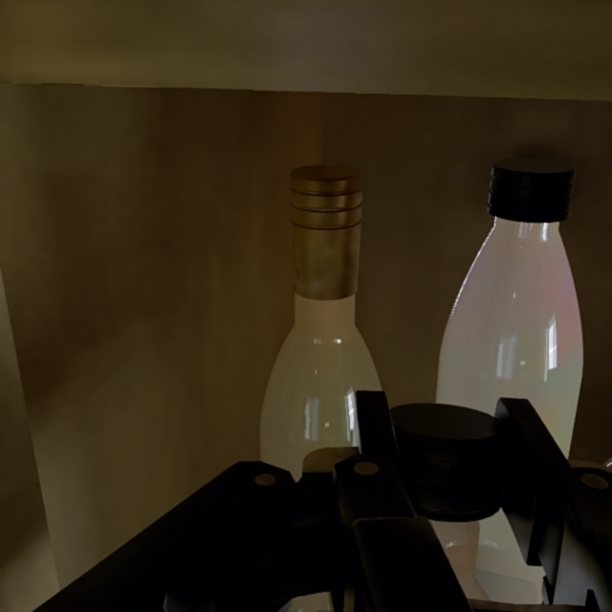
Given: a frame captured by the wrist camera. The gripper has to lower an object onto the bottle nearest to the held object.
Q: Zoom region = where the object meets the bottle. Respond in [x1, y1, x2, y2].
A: [320, 370, 530, 580]
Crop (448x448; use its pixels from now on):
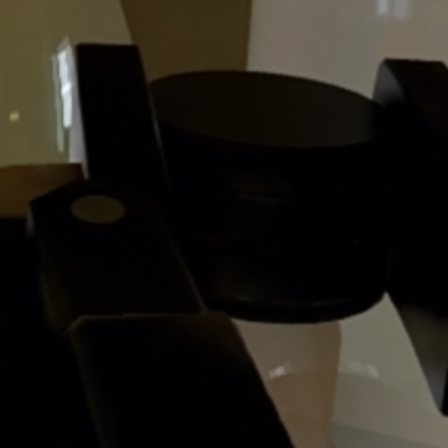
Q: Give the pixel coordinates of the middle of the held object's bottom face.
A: [251, 266]
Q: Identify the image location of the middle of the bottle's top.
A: [227, 320]
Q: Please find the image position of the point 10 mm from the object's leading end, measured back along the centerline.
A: [257, 181]
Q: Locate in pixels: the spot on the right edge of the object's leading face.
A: [387, 283]
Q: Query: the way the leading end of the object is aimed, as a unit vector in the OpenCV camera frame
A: [-0.04, 0.99, 0.14]
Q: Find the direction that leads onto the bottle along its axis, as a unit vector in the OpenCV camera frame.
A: [0.00, 0.92, 0.38]
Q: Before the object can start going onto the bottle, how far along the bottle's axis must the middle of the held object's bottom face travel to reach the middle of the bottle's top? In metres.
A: 0.0057 m
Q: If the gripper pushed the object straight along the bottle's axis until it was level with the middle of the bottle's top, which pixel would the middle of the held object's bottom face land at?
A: [248, 306]
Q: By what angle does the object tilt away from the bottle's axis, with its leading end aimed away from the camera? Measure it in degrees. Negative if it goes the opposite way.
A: -14
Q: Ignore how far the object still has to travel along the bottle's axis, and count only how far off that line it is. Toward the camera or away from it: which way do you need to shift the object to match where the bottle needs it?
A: Toward
